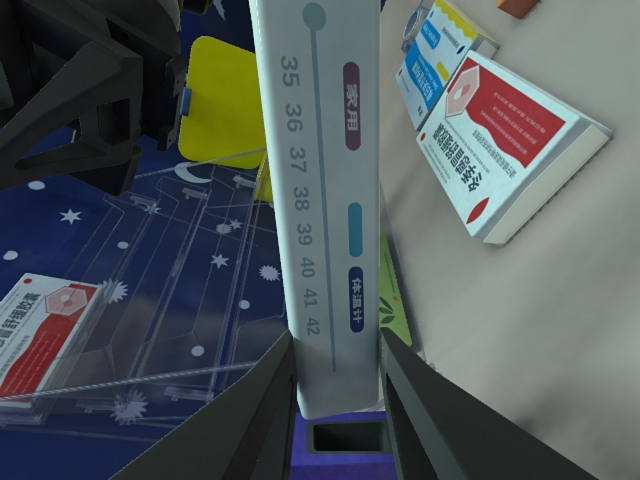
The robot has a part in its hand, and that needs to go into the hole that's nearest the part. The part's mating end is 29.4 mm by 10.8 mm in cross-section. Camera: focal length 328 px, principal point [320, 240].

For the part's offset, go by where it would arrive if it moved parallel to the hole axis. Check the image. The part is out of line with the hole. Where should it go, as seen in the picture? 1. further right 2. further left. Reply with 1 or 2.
1
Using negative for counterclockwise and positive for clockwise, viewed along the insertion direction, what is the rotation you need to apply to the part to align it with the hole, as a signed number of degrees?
+14.4°
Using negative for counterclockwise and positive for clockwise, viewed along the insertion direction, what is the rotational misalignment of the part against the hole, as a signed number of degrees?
-14.4°
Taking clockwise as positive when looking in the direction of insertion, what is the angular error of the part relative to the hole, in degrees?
-14.4°
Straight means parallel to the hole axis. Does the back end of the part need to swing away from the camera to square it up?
No
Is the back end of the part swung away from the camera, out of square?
Yes
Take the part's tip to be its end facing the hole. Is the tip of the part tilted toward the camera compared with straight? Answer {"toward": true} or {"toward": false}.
{"toward": true}
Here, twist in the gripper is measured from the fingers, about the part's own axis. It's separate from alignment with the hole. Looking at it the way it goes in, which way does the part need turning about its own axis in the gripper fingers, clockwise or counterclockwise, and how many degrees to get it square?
15.1° clockwise
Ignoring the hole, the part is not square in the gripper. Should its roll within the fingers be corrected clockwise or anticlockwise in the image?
Clockwise
